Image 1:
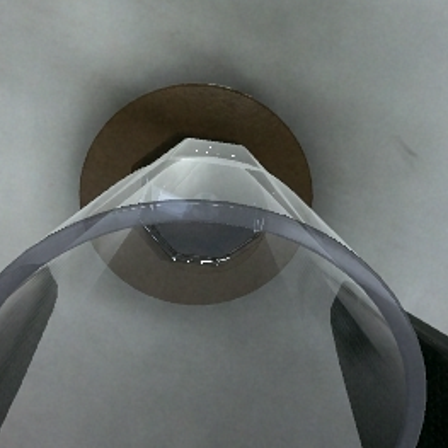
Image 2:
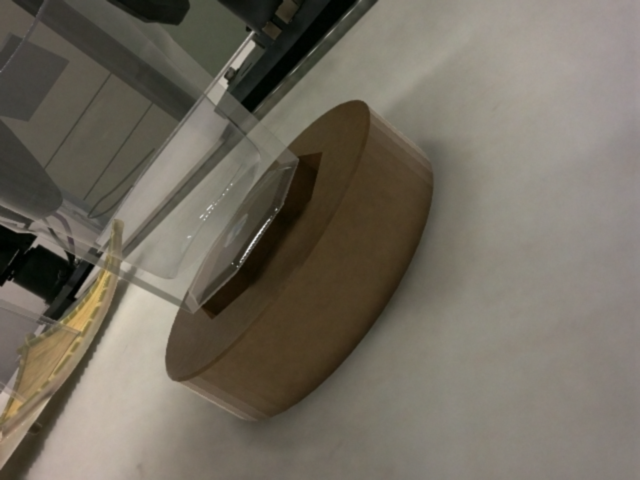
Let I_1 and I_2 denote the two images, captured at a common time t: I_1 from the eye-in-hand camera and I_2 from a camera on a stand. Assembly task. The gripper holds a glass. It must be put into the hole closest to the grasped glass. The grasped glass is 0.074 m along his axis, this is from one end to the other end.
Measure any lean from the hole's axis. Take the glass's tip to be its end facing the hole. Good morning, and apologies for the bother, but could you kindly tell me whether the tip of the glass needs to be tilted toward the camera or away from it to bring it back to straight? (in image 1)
Away
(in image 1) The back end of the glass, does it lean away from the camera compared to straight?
Yes
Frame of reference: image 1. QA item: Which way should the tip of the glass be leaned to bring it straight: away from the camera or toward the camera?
The tip should be leaned 2° away from the camera.
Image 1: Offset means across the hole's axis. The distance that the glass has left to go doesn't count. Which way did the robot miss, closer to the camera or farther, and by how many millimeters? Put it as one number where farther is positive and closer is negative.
-0.8 mm
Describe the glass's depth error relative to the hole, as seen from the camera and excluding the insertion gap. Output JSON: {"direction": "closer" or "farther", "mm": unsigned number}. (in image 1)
{"direction": "closer", "mm": 0.8}
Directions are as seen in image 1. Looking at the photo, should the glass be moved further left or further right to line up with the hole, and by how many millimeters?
Further left, 3.3 mm
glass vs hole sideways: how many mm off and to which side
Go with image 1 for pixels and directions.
3.3 mm, right
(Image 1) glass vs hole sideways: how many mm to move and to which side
3.3 mm, left
